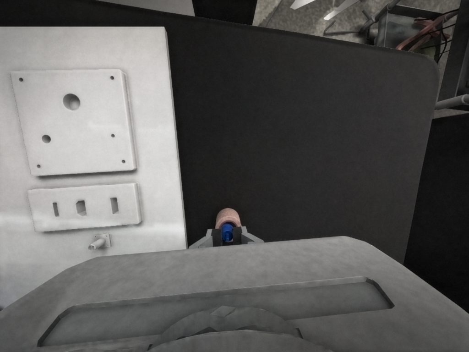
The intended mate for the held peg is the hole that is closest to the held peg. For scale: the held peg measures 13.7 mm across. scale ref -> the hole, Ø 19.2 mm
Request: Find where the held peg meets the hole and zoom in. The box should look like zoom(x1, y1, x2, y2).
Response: zoom(160, 160, 260, 260)
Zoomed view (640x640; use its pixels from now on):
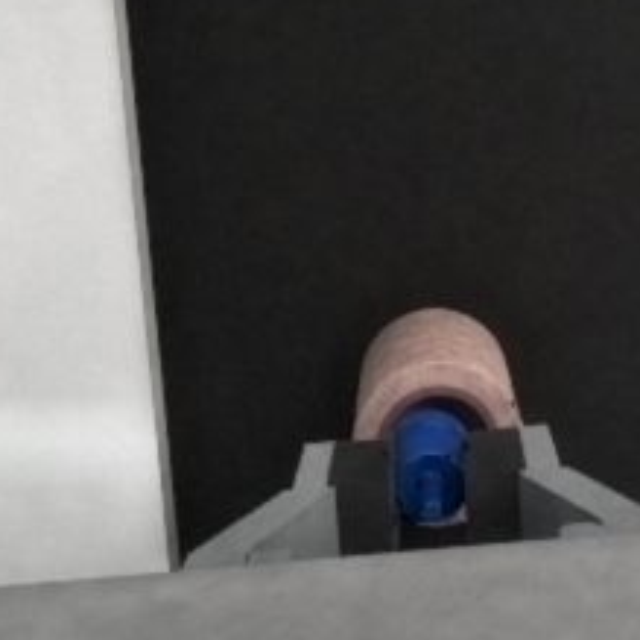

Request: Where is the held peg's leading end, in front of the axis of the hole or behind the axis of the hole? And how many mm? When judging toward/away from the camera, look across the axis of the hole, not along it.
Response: in front, 2 mm

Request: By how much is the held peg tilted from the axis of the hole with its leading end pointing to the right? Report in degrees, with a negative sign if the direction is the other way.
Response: 1

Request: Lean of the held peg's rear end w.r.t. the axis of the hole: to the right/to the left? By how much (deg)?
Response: left, 1°

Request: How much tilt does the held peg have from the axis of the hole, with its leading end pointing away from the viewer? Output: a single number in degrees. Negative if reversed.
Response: -1

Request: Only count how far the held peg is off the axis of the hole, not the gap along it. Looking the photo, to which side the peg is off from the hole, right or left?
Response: Left

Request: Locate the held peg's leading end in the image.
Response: (429,444)

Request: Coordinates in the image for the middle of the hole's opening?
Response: (438,445)

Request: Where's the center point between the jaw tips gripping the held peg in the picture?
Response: (429,470)

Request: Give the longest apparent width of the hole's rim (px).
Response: 106 px

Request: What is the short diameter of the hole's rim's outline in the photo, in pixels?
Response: 100 px

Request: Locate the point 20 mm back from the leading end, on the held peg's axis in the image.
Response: (430,507)

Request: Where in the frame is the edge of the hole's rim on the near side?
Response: (435,395)

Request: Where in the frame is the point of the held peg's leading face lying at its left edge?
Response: (391,447)

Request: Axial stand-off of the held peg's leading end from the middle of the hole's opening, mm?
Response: 4 mm

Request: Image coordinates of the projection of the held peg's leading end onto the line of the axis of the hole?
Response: (438,455)

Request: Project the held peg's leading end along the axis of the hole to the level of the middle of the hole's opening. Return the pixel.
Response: (429,435)
